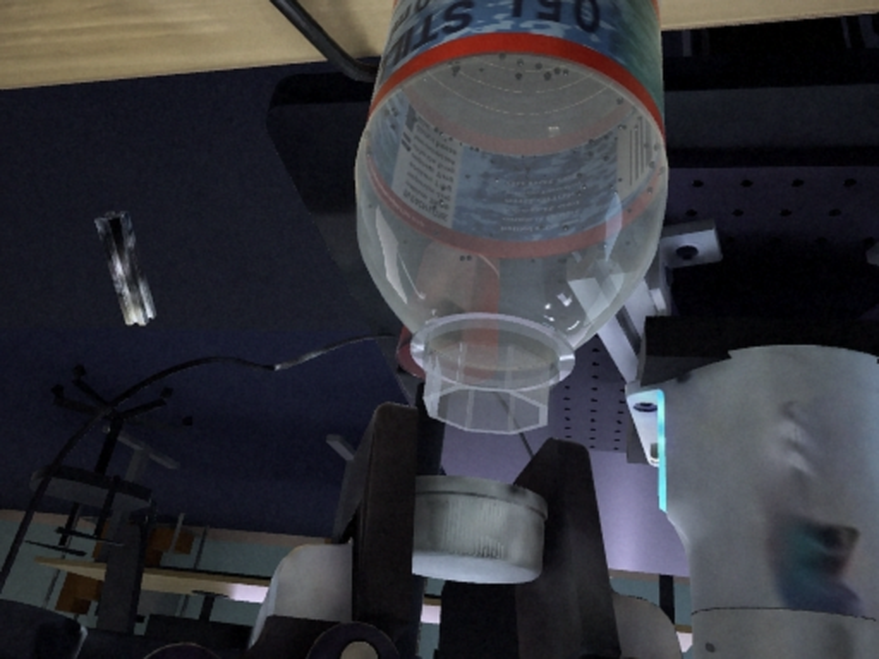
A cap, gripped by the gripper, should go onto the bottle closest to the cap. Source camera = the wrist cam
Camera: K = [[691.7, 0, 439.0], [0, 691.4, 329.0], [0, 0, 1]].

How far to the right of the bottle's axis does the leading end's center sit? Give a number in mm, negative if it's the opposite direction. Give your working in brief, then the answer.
Leading end at (466, 498), bottle at (485, 411)
Gap along the axis ≈ 14.4 mm
Pushed straight on, it lands at (474, 422)
Its miss has a component of 10.3 px left
Scale that way ≈ 5.47 px/mm
Offset = 10.3 / 5.47 = 1.9 mm
=> -1.9
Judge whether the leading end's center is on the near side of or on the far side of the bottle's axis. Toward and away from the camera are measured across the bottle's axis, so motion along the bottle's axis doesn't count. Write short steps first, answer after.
Leading end at (466, 498), bottle at (485, 411)
Gap along the axis ≈ 14.4 mm
Pushed straight on, it lands at (474, 422)
Its miss has a component of 12.1 px to the far side
Scale that way ≈ 1.97 px/mm
Offset = 12.1 / 1.97 = 6.1 mm
=> Far side
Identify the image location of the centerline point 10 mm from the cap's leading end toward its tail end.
(461, 556)
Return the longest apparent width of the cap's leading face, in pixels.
162 px
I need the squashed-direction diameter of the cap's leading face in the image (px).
41 px
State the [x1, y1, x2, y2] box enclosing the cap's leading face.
[386, 474, 547, 518]
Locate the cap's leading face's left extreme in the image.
(386, 490)
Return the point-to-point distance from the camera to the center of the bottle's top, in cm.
12.5 cm
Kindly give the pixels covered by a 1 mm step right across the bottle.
5.6
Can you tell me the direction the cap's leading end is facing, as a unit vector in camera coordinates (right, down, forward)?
[0.10, -0.88, 0.47]
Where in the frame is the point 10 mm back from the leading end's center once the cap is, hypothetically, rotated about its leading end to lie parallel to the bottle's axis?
(459, 556)
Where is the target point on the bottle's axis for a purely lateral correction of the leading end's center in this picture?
(477, 490)
